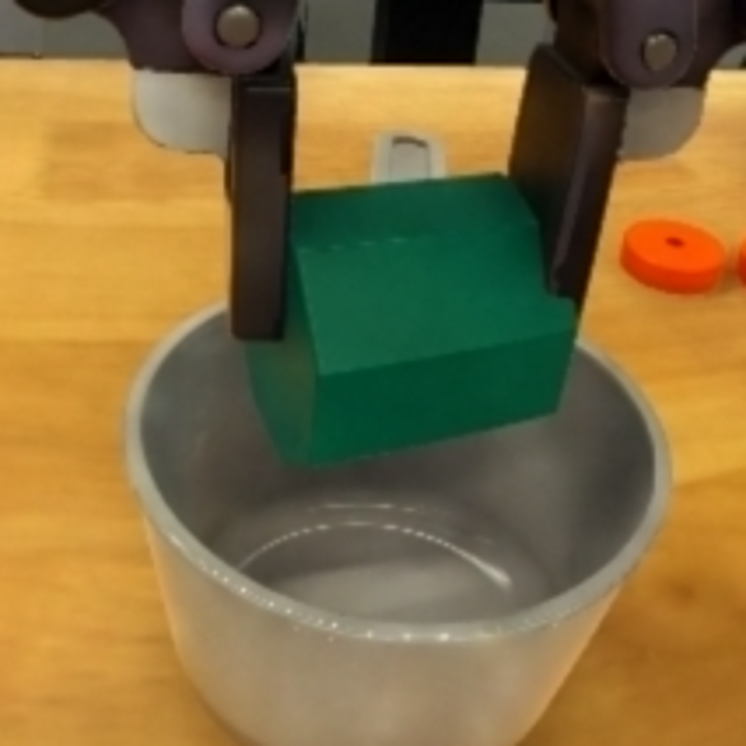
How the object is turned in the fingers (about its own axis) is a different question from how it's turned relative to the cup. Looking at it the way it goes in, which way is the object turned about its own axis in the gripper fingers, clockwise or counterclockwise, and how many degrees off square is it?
13° counterclockwise
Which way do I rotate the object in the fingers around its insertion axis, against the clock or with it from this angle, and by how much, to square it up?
With the clock, 13°
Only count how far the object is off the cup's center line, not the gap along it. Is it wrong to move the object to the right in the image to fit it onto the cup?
No
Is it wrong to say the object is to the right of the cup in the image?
Yes
